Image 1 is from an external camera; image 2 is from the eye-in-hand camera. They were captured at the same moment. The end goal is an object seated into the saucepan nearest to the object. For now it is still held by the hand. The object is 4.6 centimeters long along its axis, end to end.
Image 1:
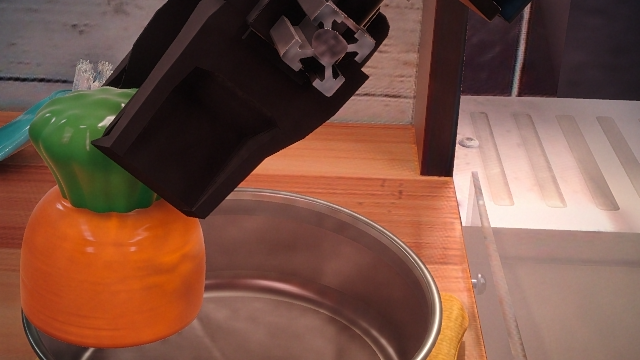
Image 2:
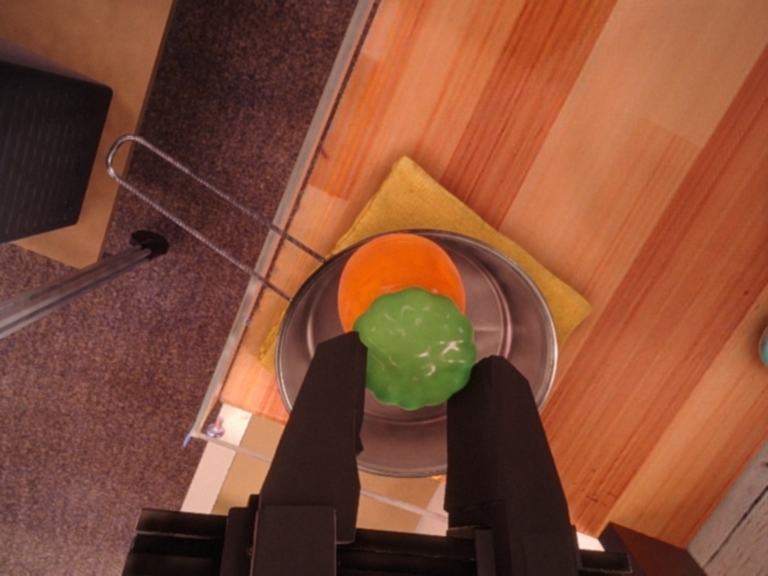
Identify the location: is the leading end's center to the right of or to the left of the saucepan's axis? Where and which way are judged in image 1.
left

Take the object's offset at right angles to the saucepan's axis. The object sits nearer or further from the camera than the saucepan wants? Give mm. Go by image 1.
Nearer, 14.1 mm.

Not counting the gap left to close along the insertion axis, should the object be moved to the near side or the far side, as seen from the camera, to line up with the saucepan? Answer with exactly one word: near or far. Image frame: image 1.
far

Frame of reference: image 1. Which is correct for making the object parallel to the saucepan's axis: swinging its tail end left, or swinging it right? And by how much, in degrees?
left, 5.0 deg

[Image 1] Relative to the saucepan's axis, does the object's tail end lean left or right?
right

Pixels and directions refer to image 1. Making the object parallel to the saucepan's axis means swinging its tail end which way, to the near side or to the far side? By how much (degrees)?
near side, 2.0 deg

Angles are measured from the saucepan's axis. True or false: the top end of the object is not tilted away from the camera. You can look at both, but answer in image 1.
False
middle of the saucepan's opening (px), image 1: (236, 287)
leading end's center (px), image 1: (113, 300)
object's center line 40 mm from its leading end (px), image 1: (118, 124)
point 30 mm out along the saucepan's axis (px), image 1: (235, 171)
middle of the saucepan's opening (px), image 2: (417, 366)
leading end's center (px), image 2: (399, 291)
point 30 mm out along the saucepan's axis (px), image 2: (428, 413)
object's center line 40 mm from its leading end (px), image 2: (413, 356)
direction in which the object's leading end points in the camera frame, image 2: [-0.05, -0.37, 0.93]
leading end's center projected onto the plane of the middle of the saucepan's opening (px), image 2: (397, 284)
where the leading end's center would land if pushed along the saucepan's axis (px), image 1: (115, 330)
